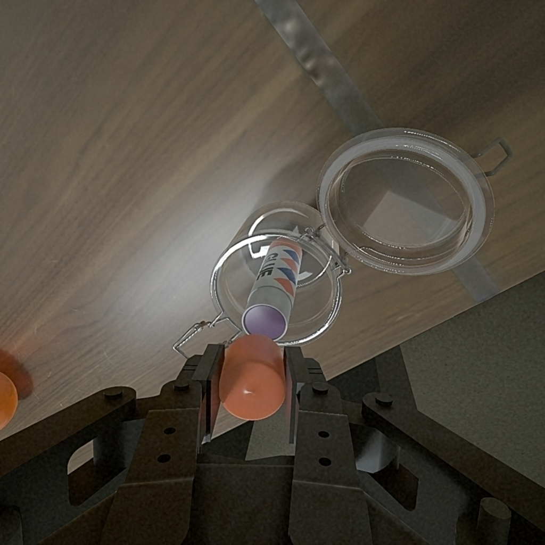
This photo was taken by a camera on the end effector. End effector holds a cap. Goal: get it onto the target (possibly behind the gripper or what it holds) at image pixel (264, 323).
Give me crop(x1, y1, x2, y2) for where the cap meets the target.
crop(180, 260, 380, 460)
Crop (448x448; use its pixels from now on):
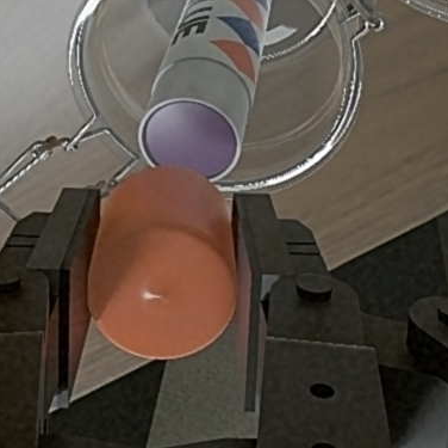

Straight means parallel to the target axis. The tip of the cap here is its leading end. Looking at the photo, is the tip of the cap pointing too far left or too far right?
It's pointing too far left.

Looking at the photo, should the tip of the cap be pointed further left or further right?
It should be pointed further right.

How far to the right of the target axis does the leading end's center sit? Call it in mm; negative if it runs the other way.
0.4
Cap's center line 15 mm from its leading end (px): [163, 265]
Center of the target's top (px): [189, 142]
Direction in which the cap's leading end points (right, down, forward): [-0.02, -0.23, 0.97]
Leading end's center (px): [166, 227]
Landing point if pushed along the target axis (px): [190, 141]
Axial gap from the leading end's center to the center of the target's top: 30.5 mm

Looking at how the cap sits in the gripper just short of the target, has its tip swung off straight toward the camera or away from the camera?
Its tip has swung 15° away from the camera.

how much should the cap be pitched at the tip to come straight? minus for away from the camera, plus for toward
+15°
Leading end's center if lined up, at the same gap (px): [164, 227]
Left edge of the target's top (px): [138, 127]
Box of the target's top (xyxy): [138, 97, 241, 184]
